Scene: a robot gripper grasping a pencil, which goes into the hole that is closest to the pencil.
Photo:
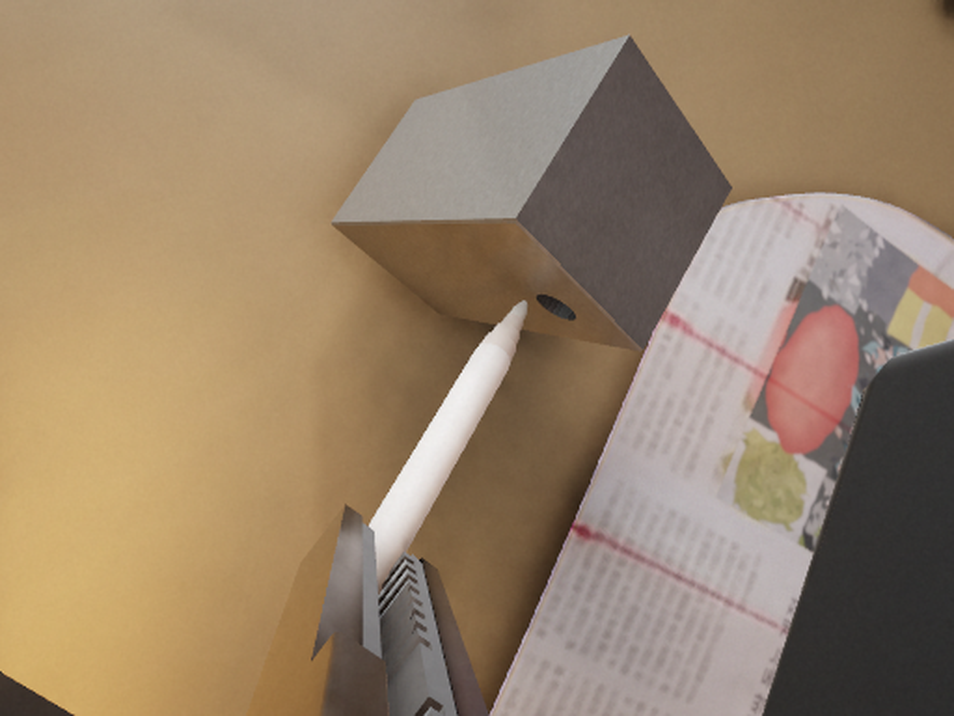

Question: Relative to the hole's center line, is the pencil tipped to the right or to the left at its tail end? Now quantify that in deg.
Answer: 1.0° right
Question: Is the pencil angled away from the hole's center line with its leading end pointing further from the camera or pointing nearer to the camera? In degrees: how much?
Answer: 22.4° further
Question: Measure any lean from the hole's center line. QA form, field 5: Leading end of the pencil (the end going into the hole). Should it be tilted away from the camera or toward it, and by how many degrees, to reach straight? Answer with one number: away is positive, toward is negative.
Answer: -22.4°
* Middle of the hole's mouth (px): [556, 307]
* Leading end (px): [525, 302]
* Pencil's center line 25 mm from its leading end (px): [477, 383]
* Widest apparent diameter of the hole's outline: 46 px
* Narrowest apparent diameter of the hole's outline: 15 px
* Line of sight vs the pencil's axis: 49.9°
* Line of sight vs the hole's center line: 71.4°
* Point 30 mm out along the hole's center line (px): [488, 422]
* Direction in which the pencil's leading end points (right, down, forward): [0.43, -0.71, 0.56]
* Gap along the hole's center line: 3 mm
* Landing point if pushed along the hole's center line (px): [530, 293]
